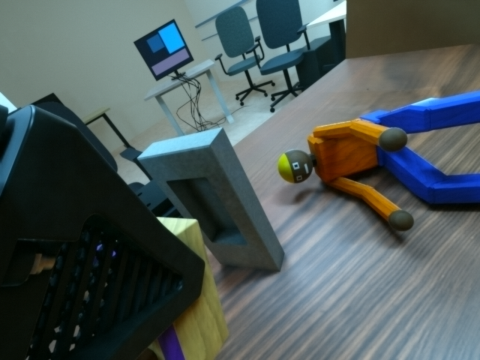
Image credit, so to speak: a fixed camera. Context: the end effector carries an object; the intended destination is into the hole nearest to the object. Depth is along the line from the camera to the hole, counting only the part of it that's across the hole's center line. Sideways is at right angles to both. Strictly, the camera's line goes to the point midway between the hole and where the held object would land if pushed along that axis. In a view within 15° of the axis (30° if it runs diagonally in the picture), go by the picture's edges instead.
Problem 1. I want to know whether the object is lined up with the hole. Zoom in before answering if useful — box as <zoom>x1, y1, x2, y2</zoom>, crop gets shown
<zoom>60, 80, 340, 360</zoom>
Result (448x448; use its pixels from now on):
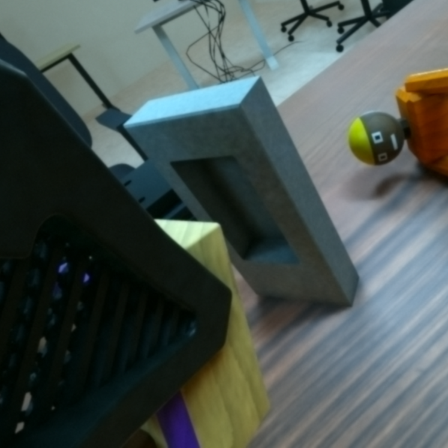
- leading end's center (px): [209, 311]
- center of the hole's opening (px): [239, 216]
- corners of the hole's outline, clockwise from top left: [168, 161], [233, 155], [301, 264], [242, 260]
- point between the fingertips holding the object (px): [180, 306]
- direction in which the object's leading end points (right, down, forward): [0.49, -0.32, 0.81]
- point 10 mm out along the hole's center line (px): [228, 235]
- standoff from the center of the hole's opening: 43.4 mm
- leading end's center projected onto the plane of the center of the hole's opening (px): [262, 207]

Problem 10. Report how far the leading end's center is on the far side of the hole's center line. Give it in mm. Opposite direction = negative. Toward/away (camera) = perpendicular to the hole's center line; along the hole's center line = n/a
-14.2

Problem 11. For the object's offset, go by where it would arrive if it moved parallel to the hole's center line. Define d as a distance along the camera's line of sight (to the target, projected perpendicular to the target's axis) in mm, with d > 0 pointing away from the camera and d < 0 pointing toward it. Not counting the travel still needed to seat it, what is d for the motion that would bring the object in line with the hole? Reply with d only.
14.2

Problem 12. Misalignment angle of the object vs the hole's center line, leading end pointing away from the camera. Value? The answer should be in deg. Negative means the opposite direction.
16

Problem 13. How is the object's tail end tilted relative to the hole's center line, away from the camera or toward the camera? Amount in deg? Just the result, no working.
16° toward
